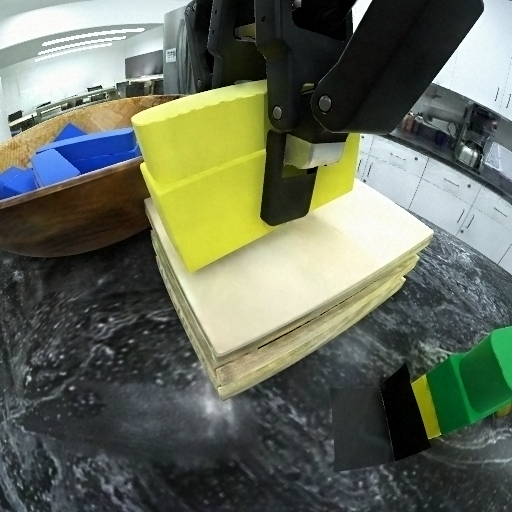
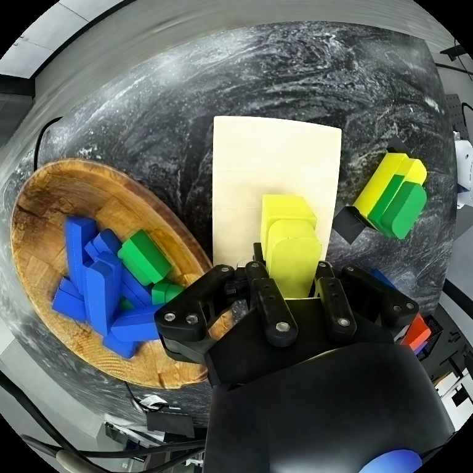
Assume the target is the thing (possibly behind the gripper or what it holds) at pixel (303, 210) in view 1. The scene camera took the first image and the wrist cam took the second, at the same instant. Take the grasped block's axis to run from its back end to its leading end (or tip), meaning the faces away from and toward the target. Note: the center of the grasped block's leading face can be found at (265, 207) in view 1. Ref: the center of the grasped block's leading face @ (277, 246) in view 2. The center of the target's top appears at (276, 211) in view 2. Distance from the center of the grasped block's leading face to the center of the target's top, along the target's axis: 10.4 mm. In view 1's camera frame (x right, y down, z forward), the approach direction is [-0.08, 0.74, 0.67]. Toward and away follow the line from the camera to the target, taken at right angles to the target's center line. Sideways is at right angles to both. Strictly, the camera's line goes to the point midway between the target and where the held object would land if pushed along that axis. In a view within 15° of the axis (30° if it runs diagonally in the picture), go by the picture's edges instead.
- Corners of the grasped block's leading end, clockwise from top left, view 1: (165, 232), (314, 167), (353, 190), (189, 274)
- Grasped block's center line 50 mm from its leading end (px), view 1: (257, 107)
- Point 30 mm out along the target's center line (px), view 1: (313, 162)
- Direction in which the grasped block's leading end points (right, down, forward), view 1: [0.09, 0.67, 0.74]
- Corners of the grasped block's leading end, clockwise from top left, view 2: (262, 194), (303, 195), (287, 285), (257, 285)
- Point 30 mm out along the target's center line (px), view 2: (282, 220)
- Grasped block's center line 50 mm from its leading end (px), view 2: (286, 288)
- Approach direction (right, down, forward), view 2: [0.04, -0.35, 0.93]
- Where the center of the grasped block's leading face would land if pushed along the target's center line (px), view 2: (276, 242)
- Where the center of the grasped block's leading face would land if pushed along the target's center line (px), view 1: (263, 225)
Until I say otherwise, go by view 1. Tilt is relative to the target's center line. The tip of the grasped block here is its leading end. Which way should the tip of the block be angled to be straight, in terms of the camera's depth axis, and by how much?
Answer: Toward the camera, 7°
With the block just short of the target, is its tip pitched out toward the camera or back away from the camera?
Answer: Back away from the camera
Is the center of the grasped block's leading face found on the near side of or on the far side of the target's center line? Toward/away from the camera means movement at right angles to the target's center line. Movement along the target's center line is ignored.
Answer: Near side
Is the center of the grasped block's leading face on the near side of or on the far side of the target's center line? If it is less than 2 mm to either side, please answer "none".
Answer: Near side
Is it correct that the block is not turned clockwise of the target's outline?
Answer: Yes
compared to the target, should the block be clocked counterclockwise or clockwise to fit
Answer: clockwise
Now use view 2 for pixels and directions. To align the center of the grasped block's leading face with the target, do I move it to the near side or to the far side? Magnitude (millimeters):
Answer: Near side, 27 mm
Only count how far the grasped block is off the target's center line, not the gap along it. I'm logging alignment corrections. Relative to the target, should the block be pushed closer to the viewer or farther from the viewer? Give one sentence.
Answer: It should be pushed closer to the viewer.
